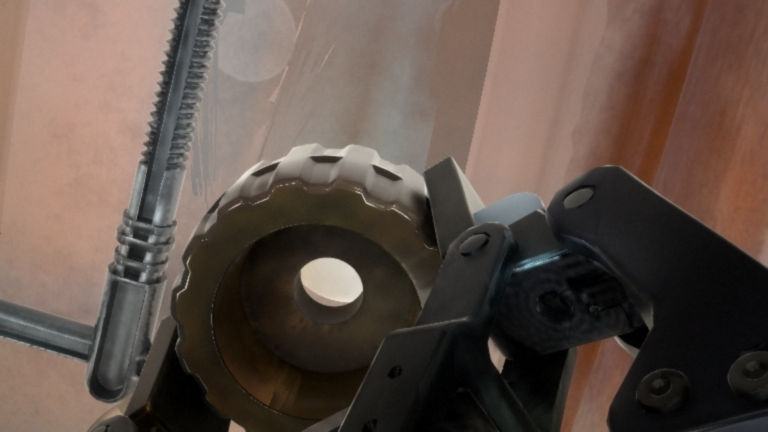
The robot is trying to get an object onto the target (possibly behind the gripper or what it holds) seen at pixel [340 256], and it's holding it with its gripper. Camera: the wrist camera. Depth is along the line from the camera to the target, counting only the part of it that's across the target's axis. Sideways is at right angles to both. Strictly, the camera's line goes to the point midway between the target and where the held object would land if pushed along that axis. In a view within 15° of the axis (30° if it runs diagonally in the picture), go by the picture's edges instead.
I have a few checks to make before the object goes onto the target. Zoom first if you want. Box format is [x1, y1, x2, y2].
[80, 0, 500, 420]
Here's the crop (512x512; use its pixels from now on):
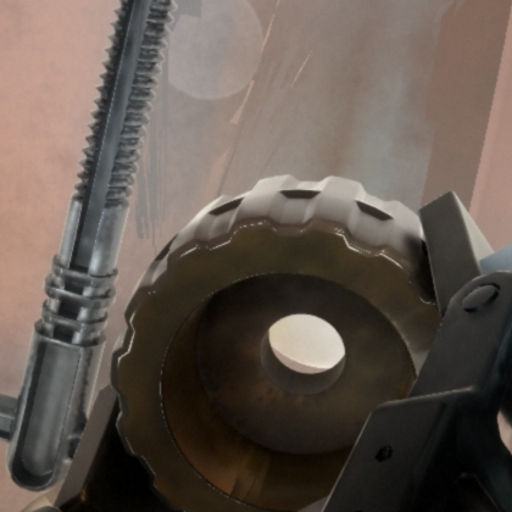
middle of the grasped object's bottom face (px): (309, 333)
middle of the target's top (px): (318, 312)
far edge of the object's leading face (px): (254, 471)
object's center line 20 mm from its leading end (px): (297, 371)
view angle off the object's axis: 19.3°
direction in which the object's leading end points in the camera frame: [0.05, -0.25, 0.97]
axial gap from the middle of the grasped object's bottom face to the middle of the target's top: 5 mm
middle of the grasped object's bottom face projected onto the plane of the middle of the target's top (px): (313, 323)
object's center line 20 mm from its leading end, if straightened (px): (291, 379)
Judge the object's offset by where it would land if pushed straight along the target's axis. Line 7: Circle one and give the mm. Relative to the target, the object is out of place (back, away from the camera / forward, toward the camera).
Back, away from the camera, 3 mm
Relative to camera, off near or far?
Far
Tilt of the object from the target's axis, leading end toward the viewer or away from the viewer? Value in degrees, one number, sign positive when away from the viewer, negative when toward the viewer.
5.1
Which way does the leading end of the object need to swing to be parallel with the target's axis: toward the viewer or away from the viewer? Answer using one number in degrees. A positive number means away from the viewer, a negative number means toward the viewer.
-5.1
